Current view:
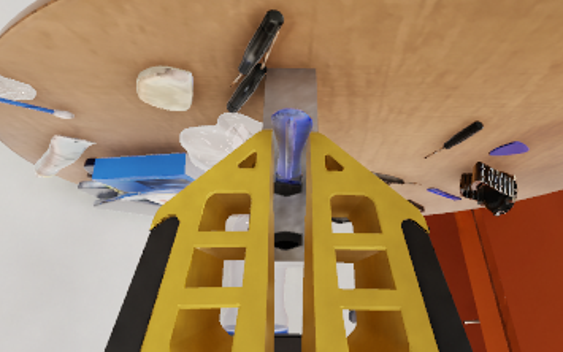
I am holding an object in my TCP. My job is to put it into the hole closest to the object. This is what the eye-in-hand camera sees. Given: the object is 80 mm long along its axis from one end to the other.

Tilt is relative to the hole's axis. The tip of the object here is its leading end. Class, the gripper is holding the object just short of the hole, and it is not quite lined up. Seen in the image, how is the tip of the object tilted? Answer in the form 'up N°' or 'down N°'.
up 3.4°
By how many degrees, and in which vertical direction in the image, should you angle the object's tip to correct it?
3.4° down
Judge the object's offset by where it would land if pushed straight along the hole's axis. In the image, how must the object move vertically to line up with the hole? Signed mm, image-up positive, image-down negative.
-2.9 mm
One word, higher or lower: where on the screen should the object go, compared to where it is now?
lower
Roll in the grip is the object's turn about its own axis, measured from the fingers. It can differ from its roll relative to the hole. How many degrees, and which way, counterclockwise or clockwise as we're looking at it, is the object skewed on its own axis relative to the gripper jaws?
7.2 degrees clockwise
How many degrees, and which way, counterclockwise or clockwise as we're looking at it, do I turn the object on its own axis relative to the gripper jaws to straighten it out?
7.2 degrees counterclockwise
